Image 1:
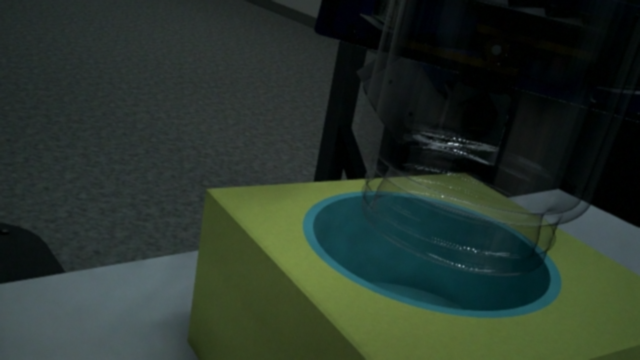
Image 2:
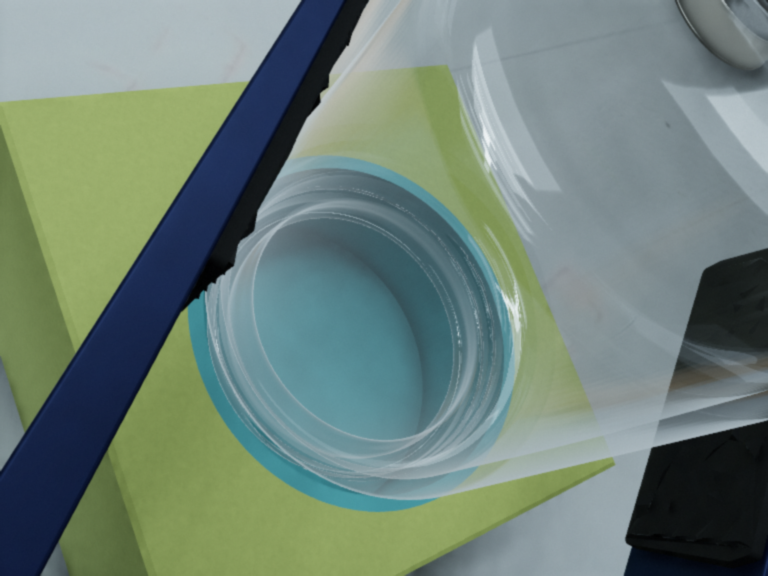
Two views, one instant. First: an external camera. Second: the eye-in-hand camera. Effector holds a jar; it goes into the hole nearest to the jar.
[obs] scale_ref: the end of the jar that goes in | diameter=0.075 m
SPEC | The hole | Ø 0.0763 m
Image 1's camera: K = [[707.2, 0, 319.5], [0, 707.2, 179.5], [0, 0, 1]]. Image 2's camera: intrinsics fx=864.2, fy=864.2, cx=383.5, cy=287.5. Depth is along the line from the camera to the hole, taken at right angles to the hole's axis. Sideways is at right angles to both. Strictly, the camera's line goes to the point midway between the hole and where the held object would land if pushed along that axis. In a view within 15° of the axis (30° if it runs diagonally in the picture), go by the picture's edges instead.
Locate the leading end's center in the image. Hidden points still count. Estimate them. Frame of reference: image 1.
[450, 230]

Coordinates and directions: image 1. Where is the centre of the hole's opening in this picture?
[430, 244]

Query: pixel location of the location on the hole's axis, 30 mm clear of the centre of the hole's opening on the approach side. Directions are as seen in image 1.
[452, 157]

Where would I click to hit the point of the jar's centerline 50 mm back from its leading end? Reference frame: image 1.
[496, 83]

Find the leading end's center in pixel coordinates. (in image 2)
[343, 335]

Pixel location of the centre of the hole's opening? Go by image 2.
[367, 322]

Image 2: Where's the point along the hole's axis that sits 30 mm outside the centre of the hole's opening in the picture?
[441, 277]

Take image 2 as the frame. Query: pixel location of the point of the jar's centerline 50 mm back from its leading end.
[469, 252]

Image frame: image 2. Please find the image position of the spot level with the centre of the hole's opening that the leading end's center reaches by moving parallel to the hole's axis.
[336, 339]

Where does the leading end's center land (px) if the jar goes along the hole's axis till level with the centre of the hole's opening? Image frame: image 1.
[448, 239]

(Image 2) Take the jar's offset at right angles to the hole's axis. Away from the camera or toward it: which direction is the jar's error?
Toward the camera.

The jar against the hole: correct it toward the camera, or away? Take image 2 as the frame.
away

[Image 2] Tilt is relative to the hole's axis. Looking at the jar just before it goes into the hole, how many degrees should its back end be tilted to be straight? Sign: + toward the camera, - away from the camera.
-3°

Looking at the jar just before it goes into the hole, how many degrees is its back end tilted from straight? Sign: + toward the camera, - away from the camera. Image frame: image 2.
+3°
